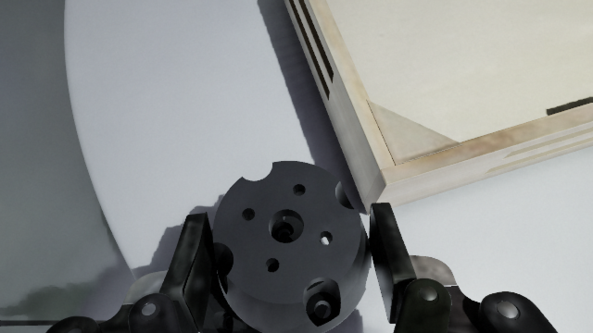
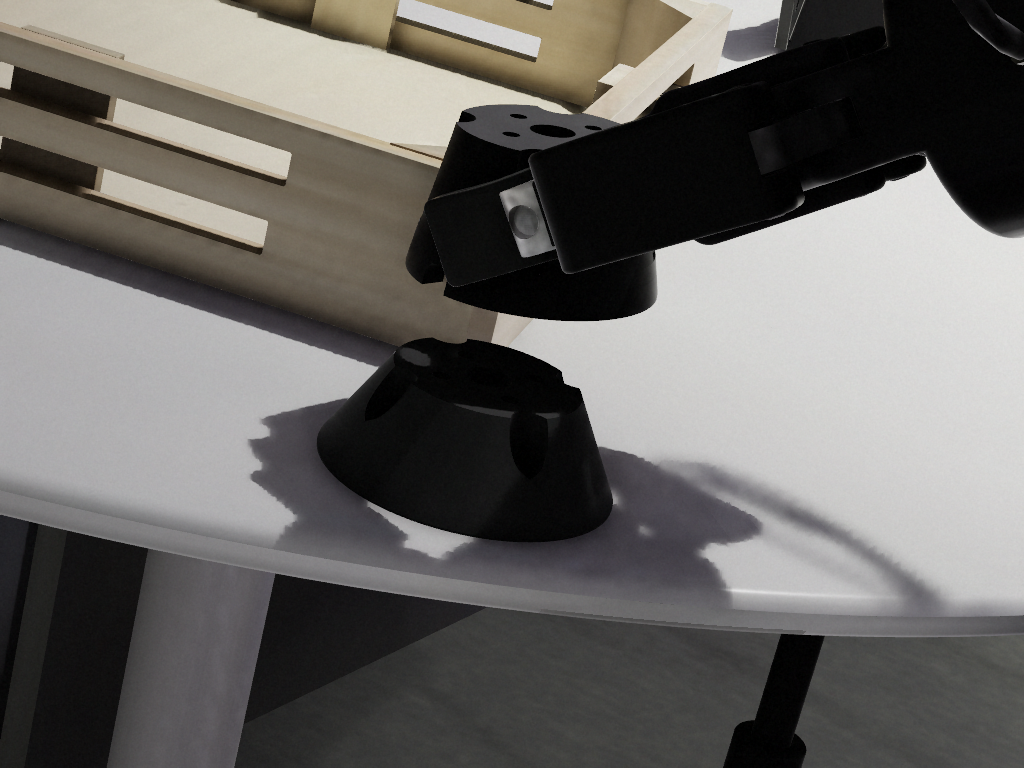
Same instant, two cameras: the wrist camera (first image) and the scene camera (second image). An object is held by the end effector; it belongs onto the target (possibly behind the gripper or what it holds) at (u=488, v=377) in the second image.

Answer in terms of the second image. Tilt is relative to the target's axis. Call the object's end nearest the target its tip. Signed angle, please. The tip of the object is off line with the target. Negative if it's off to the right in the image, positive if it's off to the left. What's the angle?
-5°
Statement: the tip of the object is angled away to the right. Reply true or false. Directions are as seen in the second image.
true
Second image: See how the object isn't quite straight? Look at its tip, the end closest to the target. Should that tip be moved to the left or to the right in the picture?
Left
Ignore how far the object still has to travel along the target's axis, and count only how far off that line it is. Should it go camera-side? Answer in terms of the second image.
Yes.
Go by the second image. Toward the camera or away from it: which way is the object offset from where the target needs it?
Away
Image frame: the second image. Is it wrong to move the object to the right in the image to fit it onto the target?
Yes
